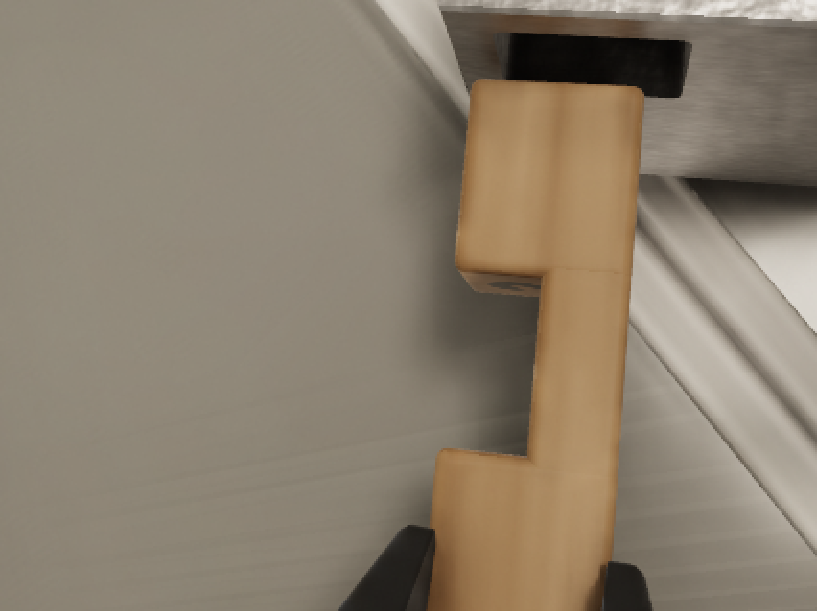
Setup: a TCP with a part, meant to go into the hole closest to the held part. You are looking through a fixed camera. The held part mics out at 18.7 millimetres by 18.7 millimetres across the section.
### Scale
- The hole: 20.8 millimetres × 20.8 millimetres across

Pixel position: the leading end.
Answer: [559, 103]

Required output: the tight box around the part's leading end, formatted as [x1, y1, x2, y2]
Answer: [470, 75, 645, 128]

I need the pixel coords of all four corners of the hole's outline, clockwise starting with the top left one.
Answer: [491, 31], [693, 41], [680, 98], [505, 88]

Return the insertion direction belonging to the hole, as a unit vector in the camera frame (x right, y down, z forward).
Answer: [0.12, -0.98, 0.18]

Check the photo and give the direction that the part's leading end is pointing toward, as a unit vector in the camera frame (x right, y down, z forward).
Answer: [0.11, -0.98, 0.18]

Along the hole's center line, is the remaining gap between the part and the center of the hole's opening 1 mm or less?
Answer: no

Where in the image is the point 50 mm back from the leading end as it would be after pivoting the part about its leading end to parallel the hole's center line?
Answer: [518, 546]

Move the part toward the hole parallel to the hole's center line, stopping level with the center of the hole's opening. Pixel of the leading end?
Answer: [562, 74]

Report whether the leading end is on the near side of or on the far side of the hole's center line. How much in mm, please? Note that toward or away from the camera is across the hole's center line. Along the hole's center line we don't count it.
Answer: far side, 3 mm

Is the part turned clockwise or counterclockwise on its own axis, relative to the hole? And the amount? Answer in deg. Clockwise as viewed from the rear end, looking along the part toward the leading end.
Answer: 0°
